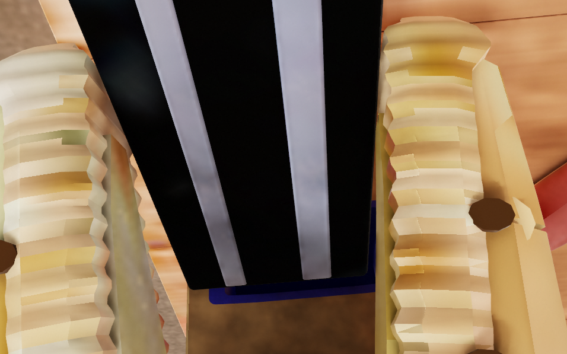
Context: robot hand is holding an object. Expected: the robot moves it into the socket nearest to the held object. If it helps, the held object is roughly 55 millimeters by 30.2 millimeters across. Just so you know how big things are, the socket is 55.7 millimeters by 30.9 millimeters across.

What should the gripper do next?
Shift the object 9.4 mm to the right and 6.5 mm further from the camera. Then push it straight in.

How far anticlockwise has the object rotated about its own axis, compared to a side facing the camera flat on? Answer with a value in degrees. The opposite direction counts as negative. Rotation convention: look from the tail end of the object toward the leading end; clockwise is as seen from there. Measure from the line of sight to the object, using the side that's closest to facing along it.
-5
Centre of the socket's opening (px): [304, 250]
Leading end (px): [275, 243]
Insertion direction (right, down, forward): [0.06, 0.61, 0.79]
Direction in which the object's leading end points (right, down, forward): [0.09, 0.59, 0.80]
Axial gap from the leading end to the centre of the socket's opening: 15.7 mm
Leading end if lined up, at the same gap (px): [303, 224]
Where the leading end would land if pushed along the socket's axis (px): [278, 268]
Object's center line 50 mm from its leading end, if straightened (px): [263, 139]
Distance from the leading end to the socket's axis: 11.4 mm
